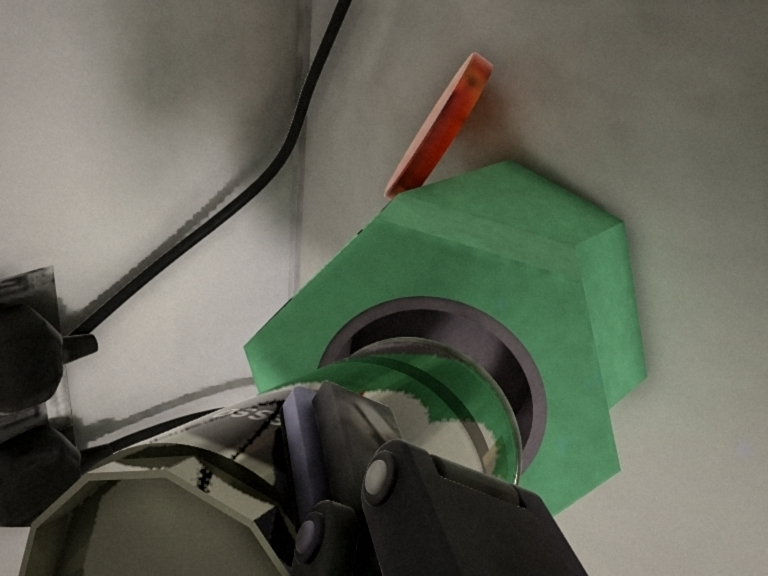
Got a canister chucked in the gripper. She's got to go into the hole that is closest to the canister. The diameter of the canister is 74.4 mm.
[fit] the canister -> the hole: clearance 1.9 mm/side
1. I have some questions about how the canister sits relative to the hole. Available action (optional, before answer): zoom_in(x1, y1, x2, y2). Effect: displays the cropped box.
zoom_in(200, 116, 660, 576)
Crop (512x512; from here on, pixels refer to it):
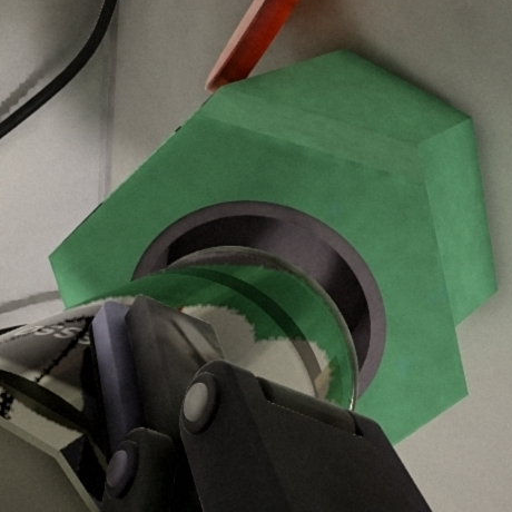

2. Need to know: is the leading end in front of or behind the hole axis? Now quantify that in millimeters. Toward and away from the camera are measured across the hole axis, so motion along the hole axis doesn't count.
Behind, 0.5 mm

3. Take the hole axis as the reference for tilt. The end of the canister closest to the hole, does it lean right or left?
It leans right.

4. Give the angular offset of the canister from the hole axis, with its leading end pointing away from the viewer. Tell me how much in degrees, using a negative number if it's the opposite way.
8.4

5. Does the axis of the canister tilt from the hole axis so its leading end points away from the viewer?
Yes

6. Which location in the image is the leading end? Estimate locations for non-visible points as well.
[238, 365]

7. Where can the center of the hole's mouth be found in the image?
[252, 324]

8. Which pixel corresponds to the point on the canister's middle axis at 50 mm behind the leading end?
[170, 423]

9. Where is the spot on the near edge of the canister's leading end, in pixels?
[275, 254]

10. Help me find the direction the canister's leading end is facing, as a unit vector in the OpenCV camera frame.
[0.38, -0.09, 0.92]

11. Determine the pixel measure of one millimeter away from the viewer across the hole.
2.6

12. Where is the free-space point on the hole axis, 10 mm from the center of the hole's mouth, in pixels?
[248, 338]

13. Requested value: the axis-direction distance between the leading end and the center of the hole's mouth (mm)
27.3 mm

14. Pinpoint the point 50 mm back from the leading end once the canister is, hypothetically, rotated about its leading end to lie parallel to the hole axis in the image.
[208, 466]

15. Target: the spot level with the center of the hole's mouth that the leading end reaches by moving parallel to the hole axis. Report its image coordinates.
[250, 325]
